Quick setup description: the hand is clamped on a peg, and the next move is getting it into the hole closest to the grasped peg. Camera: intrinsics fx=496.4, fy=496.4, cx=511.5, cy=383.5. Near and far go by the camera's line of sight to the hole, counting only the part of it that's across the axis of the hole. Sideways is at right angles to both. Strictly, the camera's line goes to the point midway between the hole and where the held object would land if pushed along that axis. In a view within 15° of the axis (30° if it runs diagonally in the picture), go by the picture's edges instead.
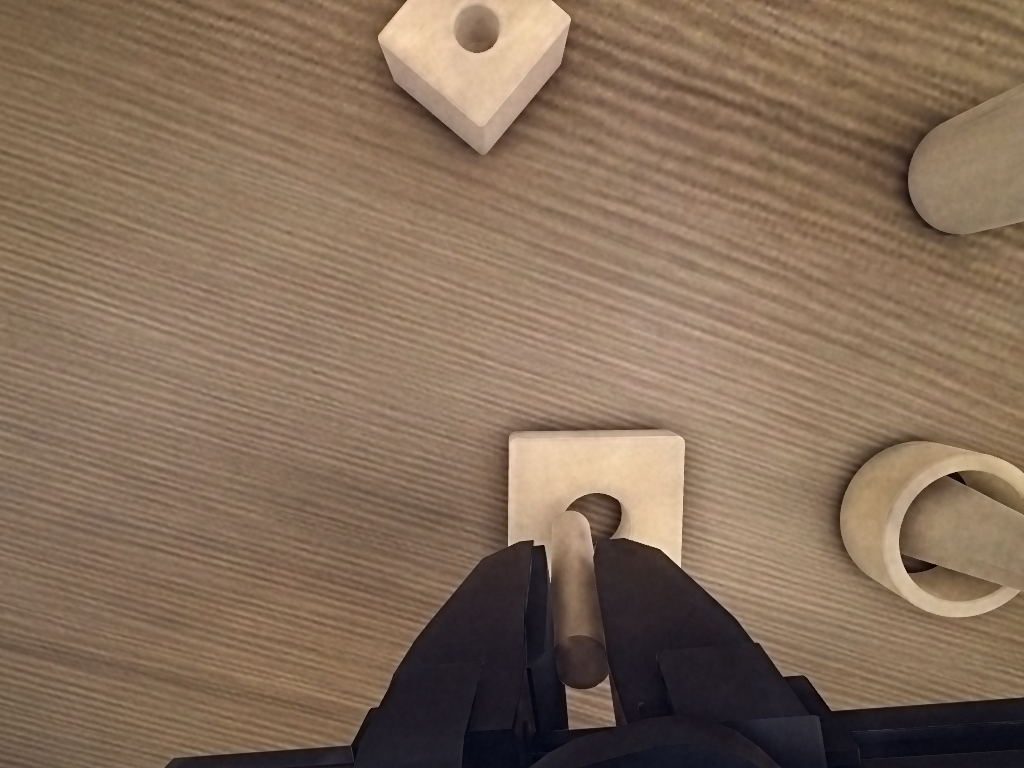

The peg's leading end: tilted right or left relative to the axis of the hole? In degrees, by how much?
7° right
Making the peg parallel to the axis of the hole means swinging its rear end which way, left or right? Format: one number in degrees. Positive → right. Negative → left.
7
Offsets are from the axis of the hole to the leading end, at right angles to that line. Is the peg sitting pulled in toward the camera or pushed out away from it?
Pulled in toward the camera, 4.7 mm.
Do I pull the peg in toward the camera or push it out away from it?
Push it out away from the camera, 4.7 mm.
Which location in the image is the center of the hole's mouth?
(596, 528)
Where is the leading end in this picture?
(570, 527)
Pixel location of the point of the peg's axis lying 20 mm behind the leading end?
(573, 570)
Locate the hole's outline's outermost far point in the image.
(610, 559)
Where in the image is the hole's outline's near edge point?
(581, 496)
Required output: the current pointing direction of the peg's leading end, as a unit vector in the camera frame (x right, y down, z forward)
[0.09, -0.14, 0.99]
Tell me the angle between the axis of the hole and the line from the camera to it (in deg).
24
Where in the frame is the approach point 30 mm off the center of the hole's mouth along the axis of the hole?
(628, 588)
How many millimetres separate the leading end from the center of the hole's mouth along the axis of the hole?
4.1 mm
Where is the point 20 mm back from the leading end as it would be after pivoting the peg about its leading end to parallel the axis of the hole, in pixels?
(585, 565)
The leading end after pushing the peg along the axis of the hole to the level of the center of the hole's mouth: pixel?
(568, 521)
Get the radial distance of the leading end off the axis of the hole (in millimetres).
7.3
